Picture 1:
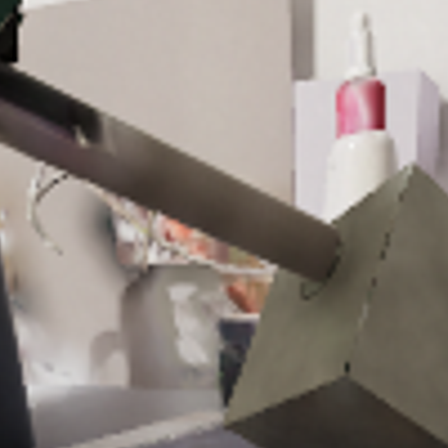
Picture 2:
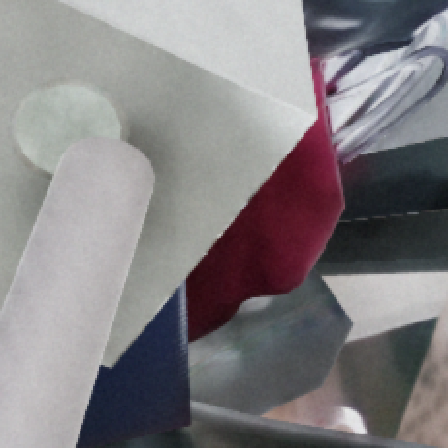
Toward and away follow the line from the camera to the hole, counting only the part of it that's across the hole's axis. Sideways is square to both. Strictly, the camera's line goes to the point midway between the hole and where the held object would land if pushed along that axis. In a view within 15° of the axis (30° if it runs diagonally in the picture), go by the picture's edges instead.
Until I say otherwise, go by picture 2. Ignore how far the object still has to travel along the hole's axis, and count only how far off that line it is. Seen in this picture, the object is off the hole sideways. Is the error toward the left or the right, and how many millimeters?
Toward the right, 7 mm
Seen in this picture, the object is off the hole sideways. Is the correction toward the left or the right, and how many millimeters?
Toward the left, 7 mm
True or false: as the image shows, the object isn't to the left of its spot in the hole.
True
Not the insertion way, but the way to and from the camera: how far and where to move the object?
4 mm closer to the camera
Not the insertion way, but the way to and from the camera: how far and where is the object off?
4 mm too far from the camera
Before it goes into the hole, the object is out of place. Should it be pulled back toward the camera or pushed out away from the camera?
Pulled back
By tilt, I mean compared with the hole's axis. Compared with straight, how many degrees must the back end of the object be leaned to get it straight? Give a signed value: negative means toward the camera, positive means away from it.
-8.8°
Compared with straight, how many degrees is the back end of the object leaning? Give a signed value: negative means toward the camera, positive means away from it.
+8.8°
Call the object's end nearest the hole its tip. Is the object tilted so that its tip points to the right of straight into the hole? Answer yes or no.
yes
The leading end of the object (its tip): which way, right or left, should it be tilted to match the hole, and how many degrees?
Left, 7.9°
